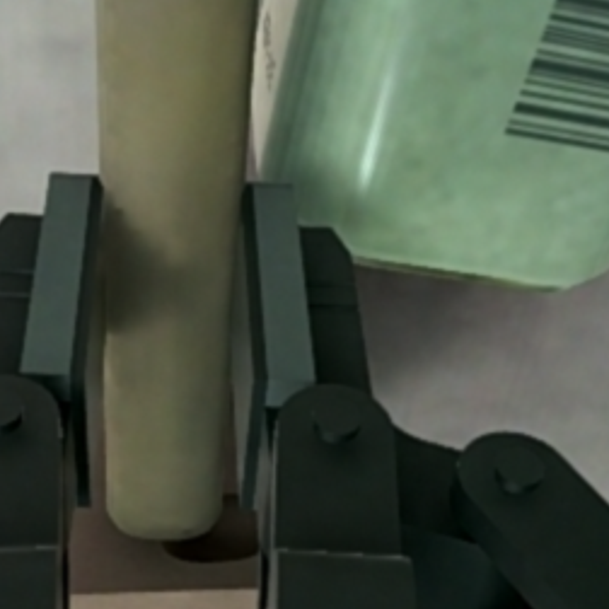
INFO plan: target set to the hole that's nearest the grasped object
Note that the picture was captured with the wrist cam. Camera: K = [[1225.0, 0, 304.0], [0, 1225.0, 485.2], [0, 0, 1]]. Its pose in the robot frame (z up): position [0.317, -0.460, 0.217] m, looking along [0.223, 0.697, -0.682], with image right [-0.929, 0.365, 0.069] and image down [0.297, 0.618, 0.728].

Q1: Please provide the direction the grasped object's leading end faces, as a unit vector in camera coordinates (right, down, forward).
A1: [-0.10, 0.69, 0.72]

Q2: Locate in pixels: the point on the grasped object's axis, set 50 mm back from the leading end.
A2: (170, 249)

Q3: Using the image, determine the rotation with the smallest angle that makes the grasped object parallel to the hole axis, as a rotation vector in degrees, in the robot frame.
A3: [0, 0, 7]

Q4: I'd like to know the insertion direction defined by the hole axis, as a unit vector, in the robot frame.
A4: [0.35, 0.94, 0.00]

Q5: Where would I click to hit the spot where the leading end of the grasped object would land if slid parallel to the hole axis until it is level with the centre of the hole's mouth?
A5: (165, 516)

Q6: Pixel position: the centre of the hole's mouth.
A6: (218, 527)

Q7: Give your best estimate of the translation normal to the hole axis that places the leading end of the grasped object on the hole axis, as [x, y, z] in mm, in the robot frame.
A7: [-7.9, 2.9, 3.1]

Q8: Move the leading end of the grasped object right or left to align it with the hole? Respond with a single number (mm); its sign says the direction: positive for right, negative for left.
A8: 8

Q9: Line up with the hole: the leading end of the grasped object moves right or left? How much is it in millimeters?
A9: right, 8 mm

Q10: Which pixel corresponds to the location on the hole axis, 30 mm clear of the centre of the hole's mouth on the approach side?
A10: (202, 386)

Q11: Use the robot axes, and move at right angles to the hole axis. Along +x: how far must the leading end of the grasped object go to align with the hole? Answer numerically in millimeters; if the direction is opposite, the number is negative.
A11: -8

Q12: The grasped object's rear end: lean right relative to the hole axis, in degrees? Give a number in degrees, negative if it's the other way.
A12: 7

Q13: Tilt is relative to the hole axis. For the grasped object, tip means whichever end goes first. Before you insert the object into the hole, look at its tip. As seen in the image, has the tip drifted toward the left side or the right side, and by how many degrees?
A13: The left side, 7 degrees

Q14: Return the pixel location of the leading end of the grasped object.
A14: (164, 510)

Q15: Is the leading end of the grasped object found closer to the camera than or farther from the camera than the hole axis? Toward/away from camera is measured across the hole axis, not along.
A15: farther

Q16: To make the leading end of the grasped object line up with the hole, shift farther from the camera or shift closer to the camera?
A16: closer

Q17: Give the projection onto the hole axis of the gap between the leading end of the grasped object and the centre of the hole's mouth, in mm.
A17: 1 mm
